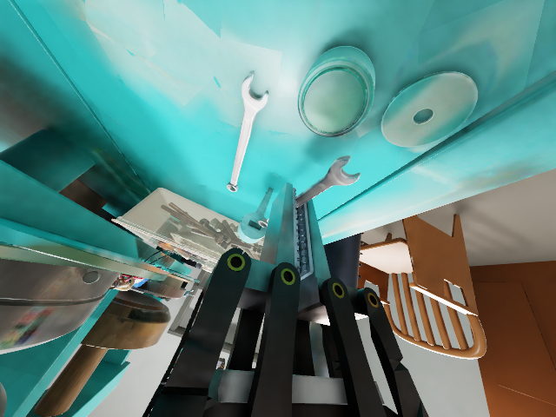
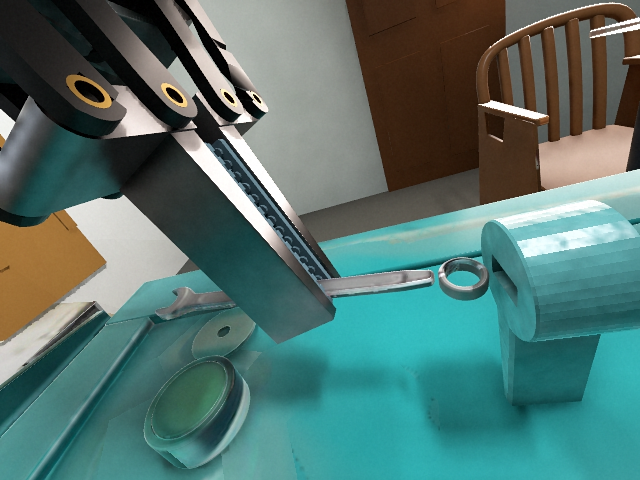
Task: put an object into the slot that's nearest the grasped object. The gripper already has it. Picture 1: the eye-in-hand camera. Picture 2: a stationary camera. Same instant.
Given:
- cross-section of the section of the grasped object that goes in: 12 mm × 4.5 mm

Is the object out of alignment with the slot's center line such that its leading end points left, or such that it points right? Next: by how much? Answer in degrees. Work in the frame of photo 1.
4° left
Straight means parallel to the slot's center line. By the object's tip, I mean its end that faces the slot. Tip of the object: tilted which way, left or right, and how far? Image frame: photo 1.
4° to the left
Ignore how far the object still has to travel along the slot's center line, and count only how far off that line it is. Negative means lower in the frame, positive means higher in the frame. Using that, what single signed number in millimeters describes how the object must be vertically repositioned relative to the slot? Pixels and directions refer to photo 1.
-1.4 mm
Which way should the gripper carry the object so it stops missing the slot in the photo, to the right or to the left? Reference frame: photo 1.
It should carry it to the left.
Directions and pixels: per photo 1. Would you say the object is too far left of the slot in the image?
No
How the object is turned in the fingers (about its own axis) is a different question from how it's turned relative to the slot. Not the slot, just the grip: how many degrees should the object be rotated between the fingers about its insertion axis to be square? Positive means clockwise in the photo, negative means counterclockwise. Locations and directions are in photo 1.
-18°
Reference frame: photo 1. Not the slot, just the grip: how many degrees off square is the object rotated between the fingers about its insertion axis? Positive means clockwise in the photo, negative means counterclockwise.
18°
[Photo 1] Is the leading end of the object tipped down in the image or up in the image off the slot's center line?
up
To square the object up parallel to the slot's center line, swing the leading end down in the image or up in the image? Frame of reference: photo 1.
down
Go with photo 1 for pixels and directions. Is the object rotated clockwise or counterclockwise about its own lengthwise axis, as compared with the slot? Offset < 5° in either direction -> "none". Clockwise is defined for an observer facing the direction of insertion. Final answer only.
clockwise
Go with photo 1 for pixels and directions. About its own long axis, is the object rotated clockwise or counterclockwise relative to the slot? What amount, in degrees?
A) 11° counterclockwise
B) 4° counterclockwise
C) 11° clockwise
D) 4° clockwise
C
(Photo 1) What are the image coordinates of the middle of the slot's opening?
(254, 225)
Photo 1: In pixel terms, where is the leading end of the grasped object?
(262, 224)
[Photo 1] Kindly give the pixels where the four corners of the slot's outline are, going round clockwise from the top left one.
(250, 219), (262, 225), (259, 230), (247, 225)
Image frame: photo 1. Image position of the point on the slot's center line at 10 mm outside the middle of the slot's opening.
(257, 222)
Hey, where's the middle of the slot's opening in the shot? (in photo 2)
(503, 279)
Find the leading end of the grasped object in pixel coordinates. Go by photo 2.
(488, 275)
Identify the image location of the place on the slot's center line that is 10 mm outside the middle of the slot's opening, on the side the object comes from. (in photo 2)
(459, 286)
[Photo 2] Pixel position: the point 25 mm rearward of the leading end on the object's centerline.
(391, 285)
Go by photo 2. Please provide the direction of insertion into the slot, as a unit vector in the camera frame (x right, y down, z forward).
[0.94, -0.22, -0.25]
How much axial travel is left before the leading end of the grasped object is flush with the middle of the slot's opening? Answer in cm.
0.13 cm
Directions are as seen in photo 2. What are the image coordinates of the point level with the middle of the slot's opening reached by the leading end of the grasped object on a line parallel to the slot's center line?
(493, 274)
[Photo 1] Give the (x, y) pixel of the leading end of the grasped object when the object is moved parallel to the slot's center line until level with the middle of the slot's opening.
(261, 224)
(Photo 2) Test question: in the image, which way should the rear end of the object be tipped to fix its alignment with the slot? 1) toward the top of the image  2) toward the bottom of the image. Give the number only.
2
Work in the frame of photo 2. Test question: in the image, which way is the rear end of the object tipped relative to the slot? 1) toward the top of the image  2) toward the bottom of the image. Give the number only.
1
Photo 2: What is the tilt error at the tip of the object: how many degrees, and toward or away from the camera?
2° toward the camera
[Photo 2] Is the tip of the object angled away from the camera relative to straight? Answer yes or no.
no
